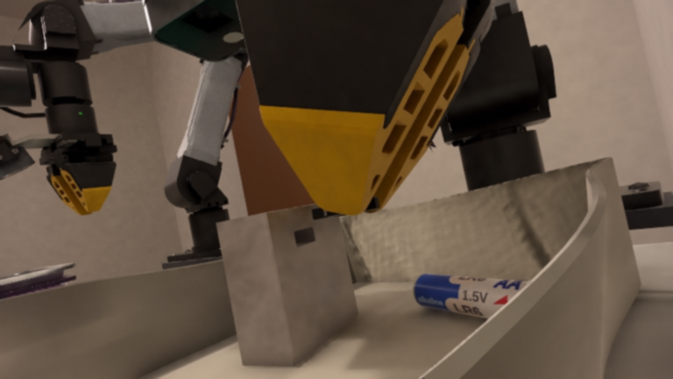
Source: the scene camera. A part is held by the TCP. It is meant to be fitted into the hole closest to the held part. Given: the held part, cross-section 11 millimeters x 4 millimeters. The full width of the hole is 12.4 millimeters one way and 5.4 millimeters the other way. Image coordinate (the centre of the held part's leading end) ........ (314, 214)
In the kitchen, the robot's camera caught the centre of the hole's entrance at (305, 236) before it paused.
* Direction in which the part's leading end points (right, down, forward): [-0.87, 0.19, 0.46]
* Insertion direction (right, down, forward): [-0.86, 0.19, 0.47]
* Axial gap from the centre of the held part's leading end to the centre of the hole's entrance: 5.1 mm
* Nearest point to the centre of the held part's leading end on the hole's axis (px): (317, 234)
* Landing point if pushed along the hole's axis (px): (302, 216)

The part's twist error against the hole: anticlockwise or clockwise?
The twist error is clockwise.
